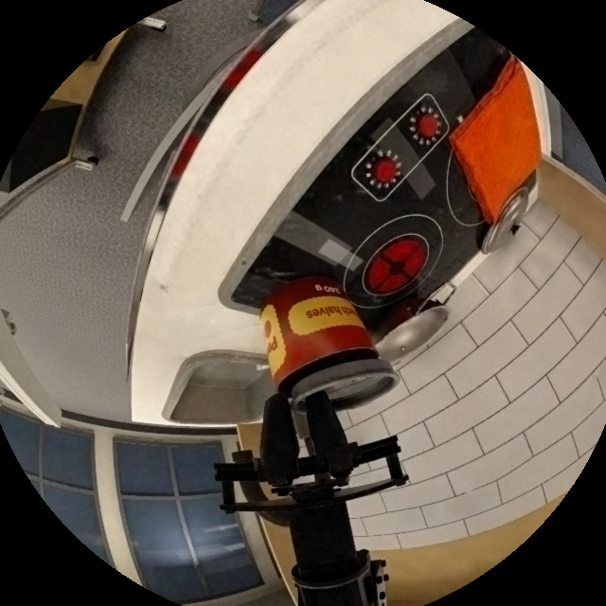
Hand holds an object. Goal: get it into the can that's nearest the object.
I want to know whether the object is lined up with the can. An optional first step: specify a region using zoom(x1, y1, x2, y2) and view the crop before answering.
zoom(230, 290, 420, 480)
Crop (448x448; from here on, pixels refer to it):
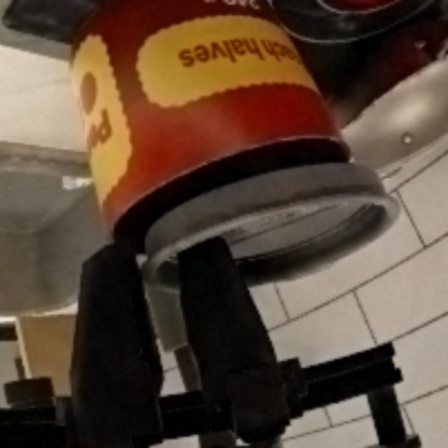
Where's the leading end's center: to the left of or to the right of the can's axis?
right
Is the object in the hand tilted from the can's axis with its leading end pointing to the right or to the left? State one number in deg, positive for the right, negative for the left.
7
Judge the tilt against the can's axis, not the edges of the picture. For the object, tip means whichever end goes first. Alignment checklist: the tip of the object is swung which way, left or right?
right
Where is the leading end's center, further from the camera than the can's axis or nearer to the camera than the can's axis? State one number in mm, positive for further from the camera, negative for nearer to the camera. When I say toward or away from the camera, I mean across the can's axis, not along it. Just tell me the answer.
3.2
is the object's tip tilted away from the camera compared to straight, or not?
yes
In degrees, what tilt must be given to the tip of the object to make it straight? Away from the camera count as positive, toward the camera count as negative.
-2°
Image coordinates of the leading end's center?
x=265, y=218
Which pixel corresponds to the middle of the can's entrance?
x=233, y=206
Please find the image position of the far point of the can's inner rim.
x=247, y=234
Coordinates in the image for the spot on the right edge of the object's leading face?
x=379, y=183
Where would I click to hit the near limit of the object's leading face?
x=251, y=173
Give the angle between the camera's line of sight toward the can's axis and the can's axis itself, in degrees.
72 deg
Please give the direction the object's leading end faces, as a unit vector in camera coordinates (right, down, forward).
[-0.16, -0.74, 0.65]
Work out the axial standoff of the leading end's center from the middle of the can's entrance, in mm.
5.4 mm
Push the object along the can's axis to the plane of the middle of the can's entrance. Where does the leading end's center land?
x=257, y=200
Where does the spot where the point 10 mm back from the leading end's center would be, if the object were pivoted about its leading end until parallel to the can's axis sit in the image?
x=279, y=253
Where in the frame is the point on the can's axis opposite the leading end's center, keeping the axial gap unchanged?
x=241, y=224
